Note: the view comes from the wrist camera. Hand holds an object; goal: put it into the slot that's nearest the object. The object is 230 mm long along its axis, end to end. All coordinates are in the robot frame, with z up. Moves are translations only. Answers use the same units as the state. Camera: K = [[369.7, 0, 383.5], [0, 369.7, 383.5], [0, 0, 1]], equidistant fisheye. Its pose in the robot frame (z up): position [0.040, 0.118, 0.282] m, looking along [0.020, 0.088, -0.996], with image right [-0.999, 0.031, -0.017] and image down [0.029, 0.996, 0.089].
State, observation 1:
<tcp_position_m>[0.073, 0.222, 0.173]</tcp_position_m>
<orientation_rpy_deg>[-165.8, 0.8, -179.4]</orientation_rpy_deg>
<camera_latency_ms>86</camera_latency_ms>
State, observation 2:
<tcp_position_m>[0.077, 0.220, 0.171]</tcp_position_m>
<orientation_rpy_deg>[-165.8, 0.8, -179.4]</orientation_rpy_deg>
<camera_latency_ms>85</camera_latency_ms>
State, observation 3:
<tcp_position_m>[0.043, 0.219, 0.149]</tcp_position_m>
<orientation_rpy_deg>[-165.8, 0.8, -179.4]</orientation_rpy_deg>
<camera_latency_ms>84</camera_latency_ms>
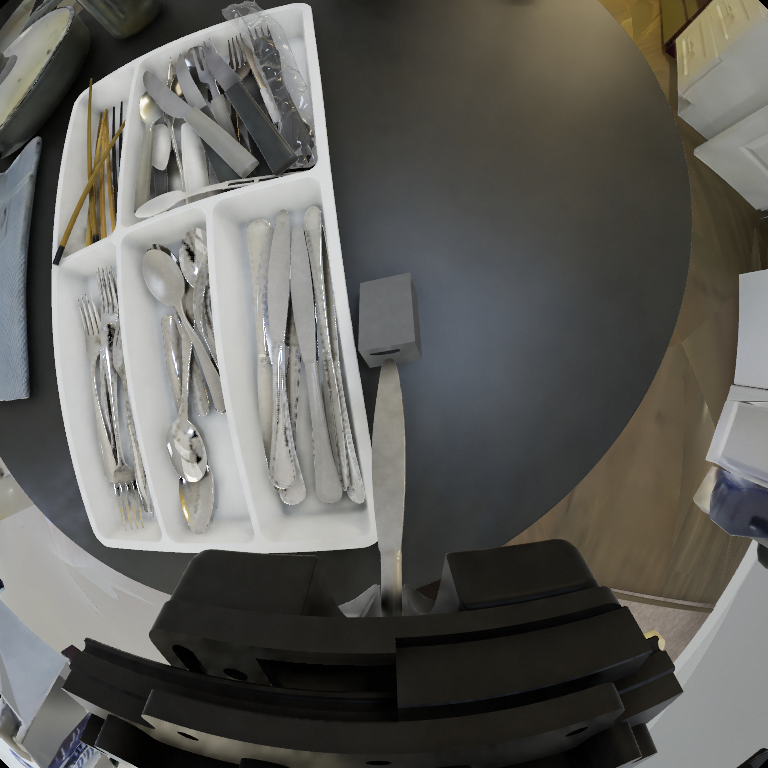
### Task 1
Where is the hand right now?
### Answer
[0.043, 0.219, 0.149]
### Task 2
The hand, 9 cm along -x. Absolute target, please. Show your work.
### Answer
Now at [0.043, 0.219, 0.149]
Move by [-0.090, 0.000, 0.000]
x: 0.043 - 0.090 = -0.047
y: 0.219 + 0.000 = 0.219
z: 0.149 + 0.000 = 0.149
=> [-0.047, 0.219, 0.149]
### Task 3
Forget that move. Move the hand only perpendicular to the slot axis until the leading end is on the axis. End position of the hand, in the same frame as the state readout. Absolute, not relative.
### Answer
[0.045, 0.218, 0.151]
